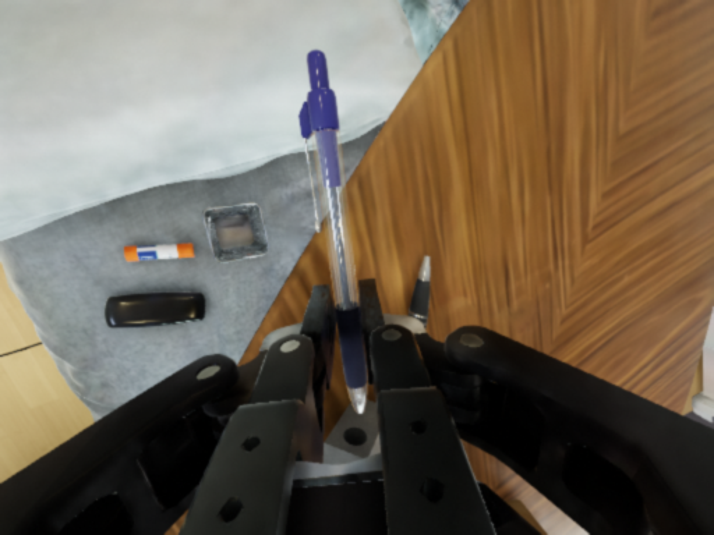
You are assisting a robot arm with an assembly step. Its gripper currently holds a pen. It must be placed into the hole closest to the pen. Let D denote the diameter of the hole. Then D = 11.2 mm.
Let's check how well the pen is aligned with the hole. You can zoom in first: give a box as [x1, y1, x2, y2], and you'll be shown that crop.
[280, 330, 420, 470]
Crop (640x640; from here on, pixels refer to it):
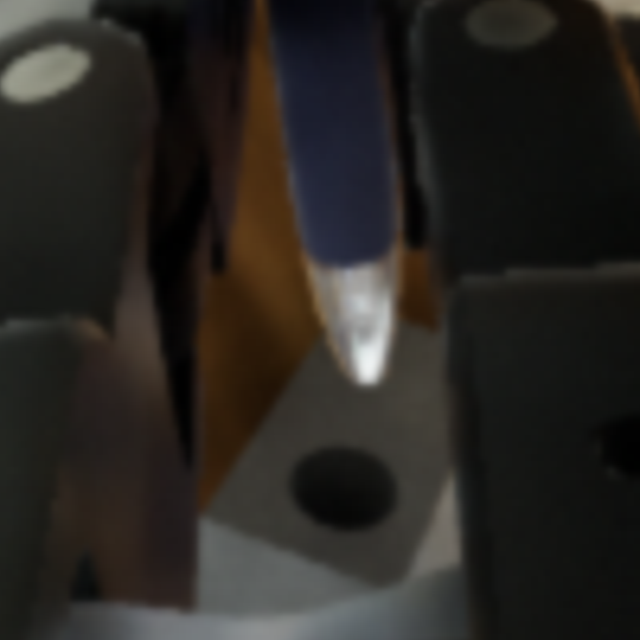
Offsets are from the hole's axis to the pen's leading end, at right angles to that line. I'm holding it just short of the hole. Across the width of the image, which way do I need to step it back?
To the left.
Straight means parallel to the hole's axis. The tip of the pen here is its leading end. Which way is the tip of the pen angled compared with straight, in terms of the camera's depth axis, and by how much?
Away from the camera, 10°
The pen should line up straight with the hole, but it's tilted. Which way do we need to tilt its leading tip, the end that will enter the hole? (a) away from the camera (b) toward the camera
b
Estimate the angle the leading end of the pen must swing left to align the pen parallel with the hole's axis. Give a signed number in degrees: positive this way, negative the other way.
10
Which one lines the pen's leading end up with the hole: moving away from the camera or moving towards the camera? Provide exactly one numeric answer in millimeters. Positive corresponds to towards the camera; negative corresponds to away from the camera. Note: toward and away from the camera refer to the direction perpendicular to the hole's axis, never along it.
3.0
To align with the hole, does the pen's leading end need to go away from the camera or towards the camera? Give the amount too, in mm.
3.0 mm towards
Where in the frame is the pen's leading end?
(367, 369)
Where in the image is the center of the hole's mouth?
(344, 486)
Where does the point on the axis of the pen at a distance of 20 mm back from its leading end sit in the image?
(347, 212)
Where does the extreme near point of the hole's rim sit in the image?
(340, 530)
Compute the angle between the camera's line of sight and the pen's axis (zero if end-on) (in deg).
44
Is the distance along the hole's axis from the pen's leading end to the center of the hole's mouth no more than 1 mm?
no
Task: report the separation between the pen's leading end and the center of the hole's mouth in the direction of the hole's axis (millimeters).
11.3
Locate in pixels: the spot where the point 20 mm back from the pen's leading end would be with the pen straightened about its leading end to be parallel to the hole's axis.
(384, 191)
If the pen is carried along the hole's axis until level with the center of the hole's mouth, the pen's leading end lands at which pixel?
(357, 466)
